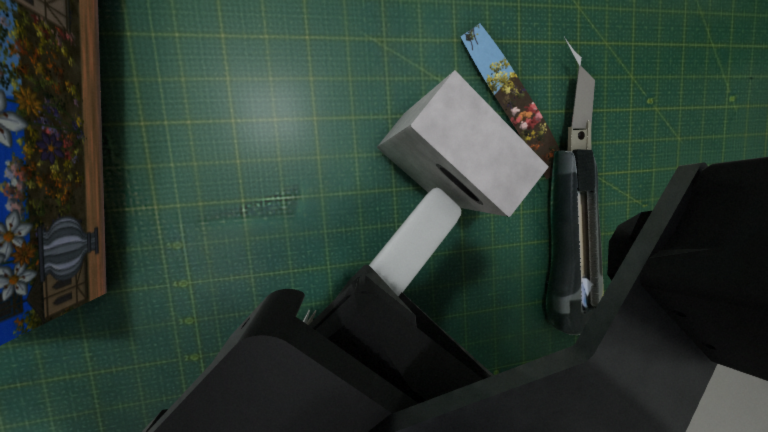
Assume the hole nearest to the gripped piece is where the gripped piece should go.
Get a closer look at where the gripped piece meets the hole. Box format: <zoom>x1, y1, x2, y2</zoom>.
<zoom>390, 150, 580, 340</zoom>
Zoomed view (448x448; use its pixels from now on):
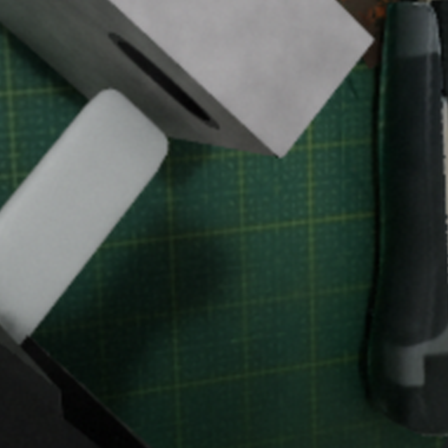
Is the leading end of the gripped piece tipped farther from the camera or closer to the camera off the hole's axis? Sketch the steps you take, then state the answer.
If it were straight, the gripped piece would be seen about 77° from end-on
It's seen about 73° from end-on
Its tail end leans 77 - 73 = 4° closer to the camera, so its leading end points farther from the camera
Final answer: farther
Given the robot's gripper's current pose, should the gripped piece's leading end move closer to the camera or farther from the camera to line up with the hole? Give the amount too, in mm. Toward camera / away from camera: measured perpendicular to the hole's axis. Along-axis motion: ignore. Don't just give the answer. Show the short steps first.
Leading end at (142, 113), hole at (164, 81)
Gap along the axis ≈ 4.8 mm
Pushed straight in, it lands at (154, 97)
Its miss has a component of 17.9 px farther from the camera
Scale that way ≈ 1.18 px/mm
Offset = 17.9 / 1.18 = 15.2 mm
Final answer: closer, 15.2 mm
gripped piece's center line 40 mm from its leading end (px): (36, 246)
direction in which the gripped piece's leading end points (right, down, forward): [0.63, -0.77, 0.12]
